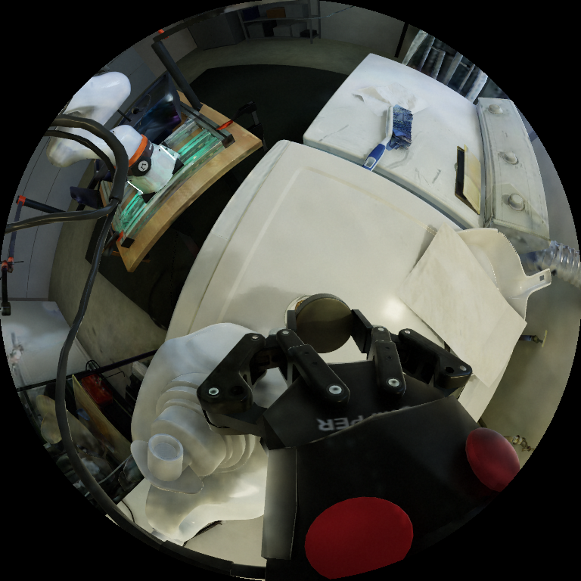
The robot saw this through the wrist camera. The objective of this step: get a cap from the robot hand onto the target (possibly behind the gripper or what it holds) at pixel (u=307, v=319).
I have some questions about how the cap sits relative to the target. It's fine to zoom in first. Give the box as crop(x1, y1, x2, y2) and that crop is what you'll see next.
crop(240, 270, 360, 390)
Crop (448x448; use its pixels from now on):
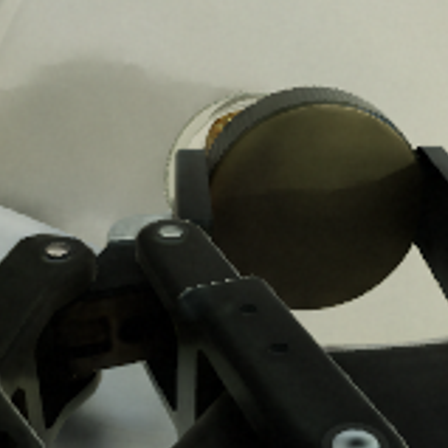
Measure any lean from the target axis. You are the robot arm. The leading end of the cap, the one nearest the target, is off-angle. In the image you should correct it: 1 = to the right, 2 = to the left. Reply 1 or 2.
1
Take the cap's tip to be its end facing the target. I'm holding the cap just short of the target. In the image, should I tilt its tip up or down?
Down
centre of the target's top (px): [253, 183]
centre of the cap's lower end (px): [306, 191]
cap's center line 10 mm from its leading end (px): [314, 207]
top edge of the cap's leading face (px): [312, 85]
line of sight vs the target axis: 7.0 degrees
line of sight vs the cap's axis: 24.7 degrees
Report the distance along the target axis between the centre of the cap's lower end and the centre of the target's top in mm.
Unclear when looking along the axis: about 0 to 18 mm. A side view would help.
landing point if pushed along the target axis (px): [303, 184]
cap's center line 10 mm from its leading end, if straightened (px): [308, 197]
